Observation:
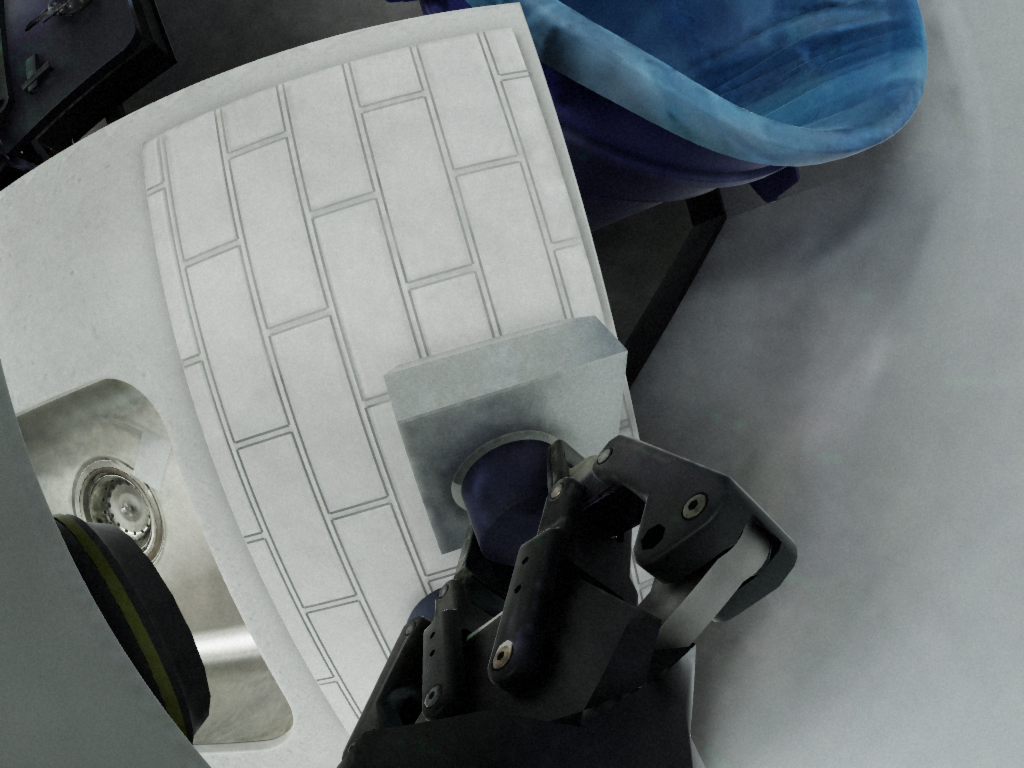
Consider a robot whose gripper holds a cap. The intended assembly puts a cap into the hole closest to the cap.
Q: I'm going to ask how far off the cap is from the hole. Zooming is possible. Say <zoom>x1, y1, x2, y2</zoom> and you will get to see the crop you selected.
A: <zoom>400, 370, 590, 560</zoom>
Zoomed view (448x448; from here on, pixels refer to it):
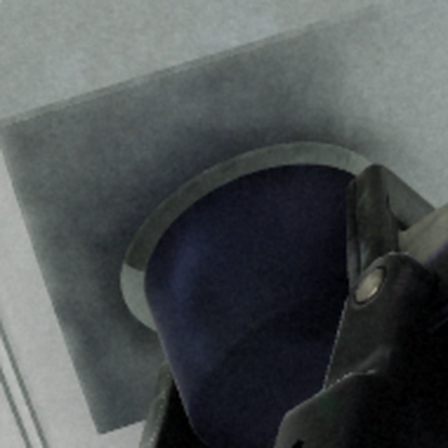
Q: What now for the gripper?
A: Tilt the cap's back end 3° away from the camera, pivoting on its leading end. Then guide it straight in.
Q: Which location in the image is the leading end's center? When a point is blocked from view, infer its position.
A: [265, 256]
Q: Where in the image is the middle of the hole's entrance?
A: [257, 248]
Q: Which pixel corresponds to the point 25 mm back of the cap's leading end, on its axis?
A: [318, 370]
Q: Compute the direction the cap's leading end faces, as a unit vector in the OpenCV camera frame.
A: [-0.32, -0.58, 0.75]
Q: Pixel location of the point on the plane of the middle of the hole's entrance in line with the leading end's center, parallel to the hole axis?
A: [262, 250]
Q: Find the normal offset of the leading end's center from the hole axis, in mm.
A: 1.3 mm
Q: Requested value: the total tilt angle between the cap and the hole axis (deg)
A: 3°
